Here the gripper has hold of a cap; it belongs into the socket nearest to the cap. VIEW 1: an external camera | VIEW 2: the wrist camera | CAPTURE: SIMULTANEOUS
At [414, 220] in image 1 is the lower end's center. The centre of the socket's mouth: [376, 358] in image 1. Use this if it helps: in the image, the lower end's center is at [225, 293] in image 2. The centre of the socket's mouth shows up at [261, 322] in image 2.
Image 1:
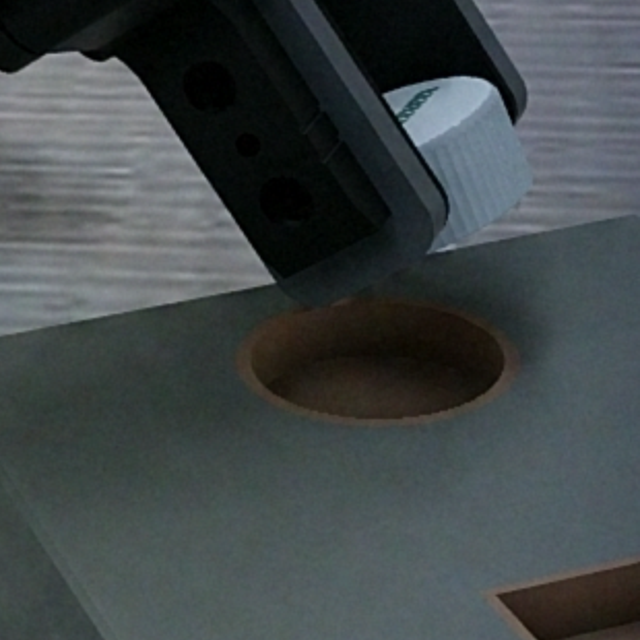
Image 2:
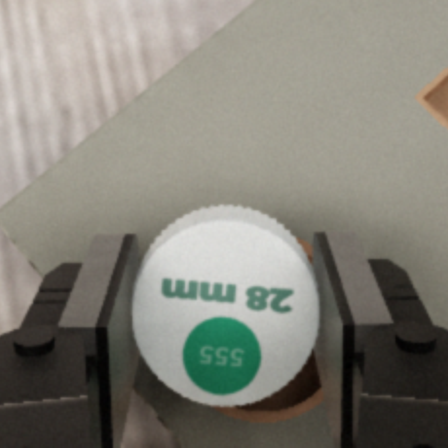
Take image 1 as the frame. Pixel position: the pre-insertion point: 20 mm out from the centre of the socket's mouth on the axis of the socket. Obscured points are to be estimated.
[378, 213]
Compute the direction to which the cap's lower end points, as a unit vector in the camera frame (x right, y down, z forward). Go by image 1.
[0.39, 0.87, 0.30]
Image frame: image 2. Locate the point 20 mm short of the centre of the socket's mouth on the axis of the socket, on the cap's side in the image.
[266, 305]
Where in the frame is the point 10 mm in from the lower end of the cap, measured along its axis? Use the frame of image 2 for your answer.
[225, 306]
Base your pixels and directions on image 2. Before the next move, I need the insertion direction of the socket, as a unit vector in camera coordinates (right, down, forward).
[0.01, 0.37, 0.93]
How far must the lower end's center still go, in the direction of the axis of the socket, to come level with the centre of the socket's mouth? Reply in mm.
16.5 mm
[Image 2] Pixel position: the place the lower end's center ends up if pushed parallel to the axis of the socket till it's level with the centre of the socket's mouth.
[226, 309]
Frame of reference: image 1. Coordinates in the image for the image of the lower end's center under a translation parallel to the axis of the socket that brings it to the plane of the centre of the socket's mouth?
[411, 338]
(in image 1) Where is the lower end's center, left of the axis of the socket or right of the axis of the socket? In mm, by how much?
4.4 mm right
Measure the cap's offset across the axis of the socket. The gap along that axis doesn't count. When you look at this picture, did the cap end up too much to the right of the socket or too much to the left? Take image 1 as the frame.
right
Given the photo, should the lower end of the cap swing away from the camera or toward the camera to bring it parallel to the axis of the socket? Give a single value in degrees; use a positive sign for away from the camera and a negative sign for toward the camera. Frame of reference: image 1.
6.7
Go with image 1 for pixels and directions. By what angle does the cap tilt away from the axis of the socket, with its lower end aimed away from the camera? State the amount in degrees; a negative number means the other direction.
-6.7
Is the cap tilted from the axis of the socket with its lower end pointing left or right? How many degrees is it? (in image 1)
20.6° right
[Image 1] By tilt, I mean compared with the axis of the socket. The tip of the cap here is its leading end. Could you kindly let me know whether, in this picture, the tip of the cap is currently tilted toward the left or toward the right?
The tip is tilted toward the right.
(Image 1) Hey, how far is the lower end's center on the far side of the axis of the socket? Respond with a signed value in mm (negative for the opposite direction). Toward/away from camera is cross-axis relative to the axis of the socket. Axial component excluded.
5.7
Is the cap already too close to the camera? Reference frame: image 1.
No
